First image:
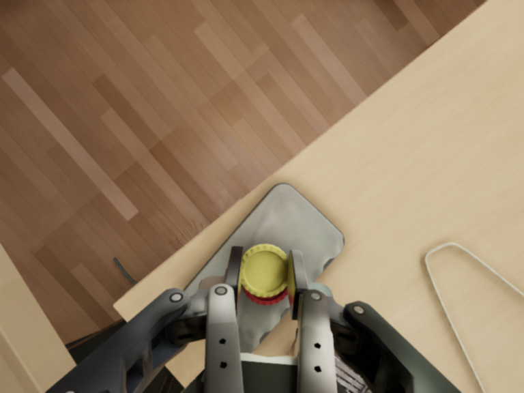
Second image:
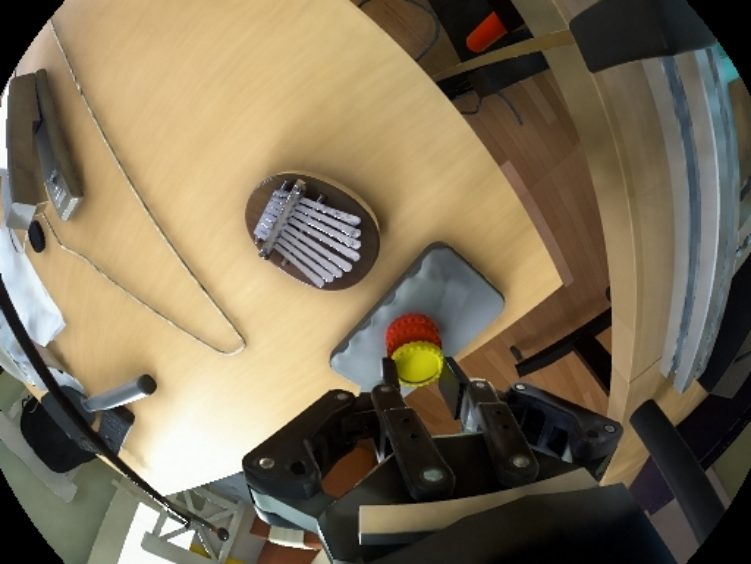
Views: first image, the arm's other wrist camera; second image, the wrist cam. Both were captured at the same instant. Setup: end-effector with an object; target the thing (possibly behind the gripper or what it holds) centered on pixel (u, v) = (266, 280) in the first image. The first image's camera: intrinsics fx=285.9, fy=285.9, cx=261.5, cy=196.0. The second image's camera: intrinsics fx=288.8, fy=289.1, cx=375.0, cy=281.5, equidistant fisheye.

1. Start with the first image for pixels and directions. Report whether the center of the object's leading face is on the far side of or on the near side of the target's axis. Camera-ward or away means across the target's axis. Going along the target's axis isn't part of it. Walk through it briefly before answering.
The first image: leading end at (264, 268), target at (266, 280)
The second image: leading end at (416, 361), target at (414, 351)
Let g be the gap along the axis, d the offset away from the first image's camera, and s the offset to the right in the first image
s ≈ -0.4 mm
In the first image it looks -7.3 mm out along the axis: 0.34 g + 0.94 d = -7.3
In the second image it looks 6.1 mm out along the axis: 0.67 g - 0.75 d - 0.04 s = 6.1
Solving: g = 0.3 mm, d = -7.9 mm
Answer: near side

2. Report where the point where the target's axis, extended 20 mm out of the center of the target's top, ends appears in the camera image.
(268, 293)

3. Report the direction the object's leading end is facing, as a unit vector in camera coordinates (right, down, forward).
[-0.02, -0.07, 1.00]

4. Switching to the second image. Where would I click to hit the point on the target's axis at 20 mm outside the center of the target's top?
(419, 376)

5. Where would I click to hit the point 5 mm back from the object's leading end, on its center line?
(417, 367)

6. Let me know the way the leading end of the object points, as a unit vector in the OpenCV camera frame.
[-0.02, -0.45, 0.89]

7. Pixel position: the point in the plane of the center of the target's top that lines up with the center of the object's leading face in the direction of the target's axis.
(416, 361)

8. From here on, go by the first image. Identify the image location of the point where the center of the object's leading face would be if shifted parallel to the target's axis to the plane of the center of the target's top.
(264, 268)

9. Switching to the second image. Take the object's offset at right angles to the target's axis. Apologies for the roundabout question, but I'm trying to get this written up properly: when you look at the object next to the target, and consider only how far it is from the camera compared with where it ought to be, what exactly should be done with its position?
Move it closer to the camera

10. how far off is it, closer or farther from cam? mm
farther, 7.9 mm
